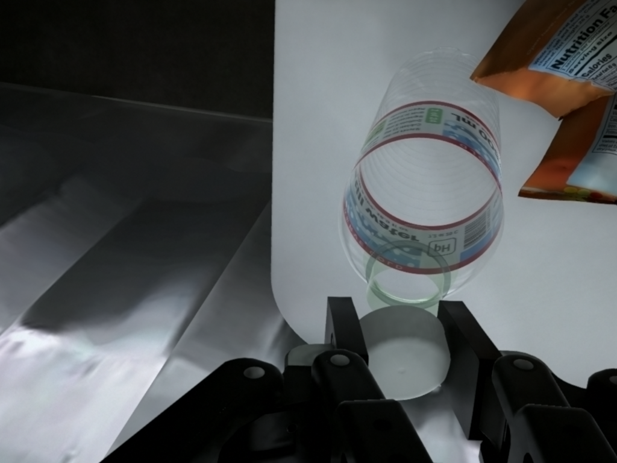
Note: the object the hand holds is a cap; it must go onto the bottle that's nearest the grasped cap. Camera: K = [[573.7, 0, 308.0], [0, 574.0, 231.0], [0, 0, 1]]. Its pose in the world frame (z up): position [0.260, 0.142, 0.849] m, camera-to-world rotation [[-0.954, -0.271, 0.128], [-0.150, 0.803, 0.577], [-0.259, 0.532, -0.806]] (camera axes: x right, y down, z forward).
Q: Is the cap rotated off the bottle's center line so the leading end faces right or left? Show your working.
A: Leading end at [395, 339]
10 mm back along its center line: [401, 367]
If it were straight, that would be at [390, 365]
The difference has a component of 10.5 px right
At about 3.76 px/mm, that's 10.5 / 3.76 = 2.8 mm
Its tail end leans asin(2.8 / 10) = 16° that way, so its leading end points left
Answer: left
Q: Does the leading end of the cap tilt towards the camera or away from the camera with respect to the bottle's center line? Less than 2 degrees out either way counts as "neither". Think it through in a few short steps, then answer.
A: Leading end at [395, 339]
10 mm back along its center line: [401, 367]
If it were straight, that would be at [390, 365]
The difference has a component of 1.2 px away from the camera
At about 2.61 px/mm, that's 1.2 / 2.61 = 0.5 mm
Its tail end leans asin(0.5 / 10) = 3° that way, so its leading end points towards the camera
Answer: towards
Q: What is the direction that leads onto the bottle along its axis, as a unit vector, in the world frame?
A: [0.00, 0.00, -1.00]
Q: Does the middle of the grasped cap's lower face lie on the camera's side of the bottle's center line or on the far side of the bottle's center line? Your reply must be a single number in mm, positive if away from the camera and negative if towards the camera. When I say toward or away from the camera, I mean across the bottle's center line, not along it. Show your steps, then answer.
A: Leading end at [395, 339], bottle at [407, 277]
Gap along the axis ≈ 32.7 mm
Pushed straight on, it lands at [409, 272]
Its miss has a component of 5.8 px towards the camera
Scale that way ≈ 2.4 px/mm
Offset = 5.8 / 2.4 = 2.4 mm
Answer: -2.4
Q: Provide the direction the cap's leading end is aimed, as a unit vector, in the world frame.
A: [0.28, -0.02, -0.96]
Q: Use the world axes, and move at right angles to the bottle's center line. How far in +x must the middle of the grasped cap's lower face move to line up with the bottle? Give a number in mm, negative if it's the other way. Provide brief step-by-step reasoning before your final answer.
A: Move right ≈ -0.3 mm, along [-1.00, -0.09, 0.00]
Move away from the camera ≈ 2.4 mm, along [-0.09, 1.00, 0.00]
x: -0.3 × -1.0 + 2.4 × -0.09 = 0.1 mm
Answer: 0.1
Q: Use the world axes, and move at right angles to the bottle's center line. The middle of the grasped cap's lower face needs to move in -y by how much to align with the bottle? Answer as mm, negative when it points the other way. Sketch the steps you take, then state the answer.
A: Move right ≈ -0.3 mm, along [-1.00, -0.09, 0.00]
Move away from the camera ≈ 2.4 mm, along [-0.09, 1.00, 0.00]
y: -0.3 × -0.09 + 2.4 × 1.0 = 2.4 mm
Answer: -2.4
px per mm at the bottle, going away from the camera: 2.4
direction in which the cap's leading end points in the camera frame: [-0.02, -0.60, 0.80]
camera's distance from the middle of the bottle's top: 19.5 cm
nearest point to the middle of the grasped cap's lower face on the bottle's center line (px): [393, 345]
